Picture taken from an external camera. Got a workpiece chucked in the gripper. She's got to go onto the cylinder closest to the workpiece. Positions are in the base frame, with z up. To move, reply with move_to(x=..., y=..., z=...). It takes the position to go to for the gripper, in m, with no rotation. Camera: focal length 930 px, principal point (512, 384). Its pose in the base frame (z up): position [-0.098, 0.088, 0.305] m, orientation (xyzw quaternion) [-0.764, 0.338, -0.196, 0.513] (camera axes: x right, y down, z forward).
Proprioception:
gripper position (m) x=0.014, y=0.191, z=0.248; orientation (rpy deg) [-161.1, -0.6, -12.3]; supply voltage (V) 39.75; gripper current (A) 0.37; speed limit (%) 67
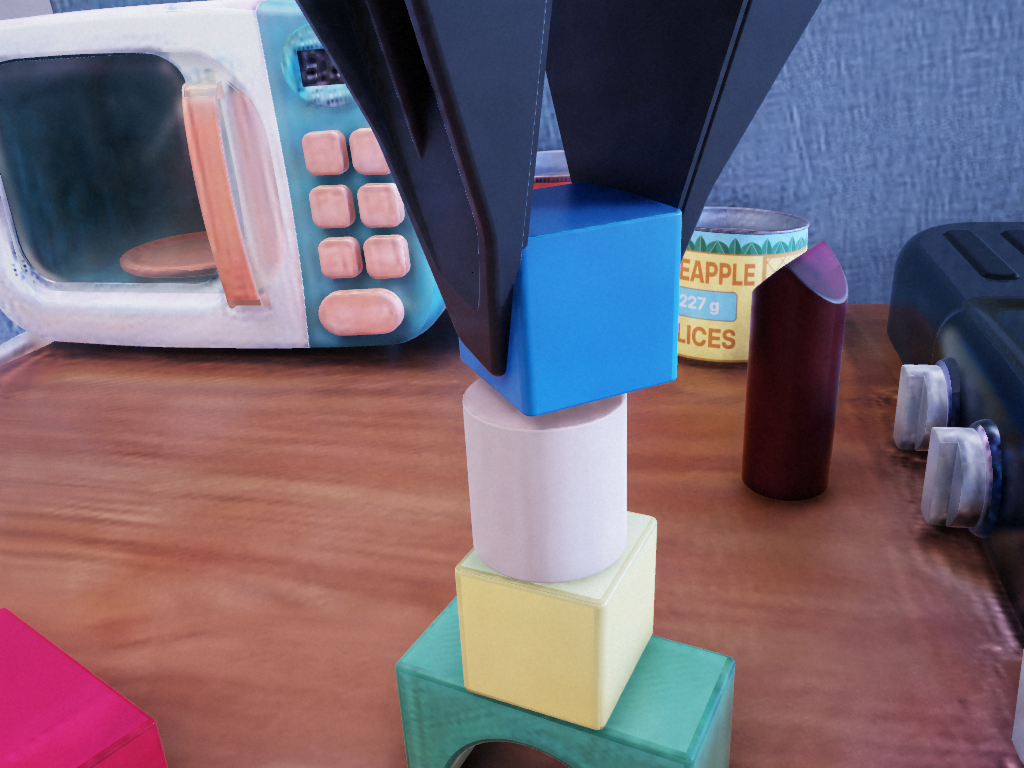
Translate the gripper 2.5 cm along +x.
move_to(x=0.039, y=0.191, z=0.248)
